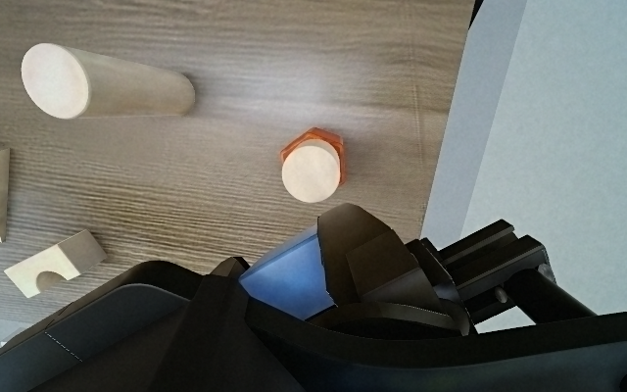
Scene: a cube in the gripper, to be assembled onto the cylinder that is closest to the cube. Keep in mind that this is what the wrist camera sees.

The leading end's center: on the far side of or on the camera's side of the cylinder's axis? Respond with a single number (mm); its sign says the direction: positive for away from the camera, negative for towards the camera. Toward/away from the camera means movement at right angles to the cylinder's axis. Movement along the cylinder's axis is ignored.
26

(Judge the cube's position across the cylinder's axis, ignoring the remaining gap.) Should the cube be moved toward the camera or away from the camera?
toward the camera

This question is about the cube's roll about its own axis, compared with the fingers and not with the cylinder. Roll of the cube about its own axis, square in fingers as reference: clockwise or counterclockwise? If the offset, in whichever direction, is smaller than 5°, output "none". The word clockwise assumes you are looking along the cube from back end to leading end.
none

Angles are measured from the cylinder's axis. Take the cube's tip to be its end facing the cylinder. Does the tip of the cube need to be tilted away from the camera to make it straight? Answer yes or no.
no

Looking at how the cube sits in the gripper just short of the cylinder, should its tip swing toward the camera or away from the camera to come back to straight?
Its tip should swing 14.1° toward the camera.

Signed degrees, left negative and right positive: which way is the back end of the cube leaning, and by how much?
-4.8°

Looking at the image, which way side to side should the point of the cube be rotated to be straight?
Left
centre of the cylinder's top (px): (310, 175)
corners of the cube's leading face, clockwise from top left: (262, 254), (326, 218), (362, 280), (297, 314)
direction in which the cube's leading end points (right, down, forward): [0.11, -0.06, 0.99]
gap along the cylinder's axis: 37 mm
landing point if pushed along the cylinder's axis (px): (318, 227)
